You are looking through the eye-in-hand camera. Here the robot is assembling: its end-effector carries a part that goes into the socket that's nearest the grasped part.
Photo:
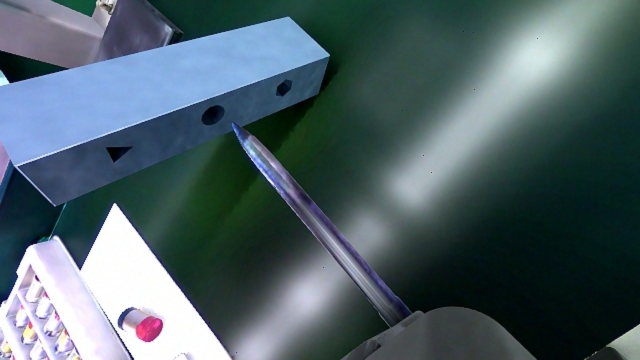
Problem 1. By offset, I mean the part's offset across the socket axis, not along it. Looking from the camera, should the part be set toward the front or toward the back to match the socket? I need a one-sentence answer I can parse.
It should be set toward the back.
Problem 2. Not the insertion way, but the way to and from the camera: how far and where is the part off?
1.7 mm too close to the camera
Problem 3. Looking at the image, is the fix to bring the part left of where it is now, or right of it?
The fix is to bring it left.
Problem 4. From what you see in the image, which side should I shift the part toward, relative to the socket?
The left
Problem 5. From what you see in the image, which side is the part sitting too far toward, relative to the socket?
The right
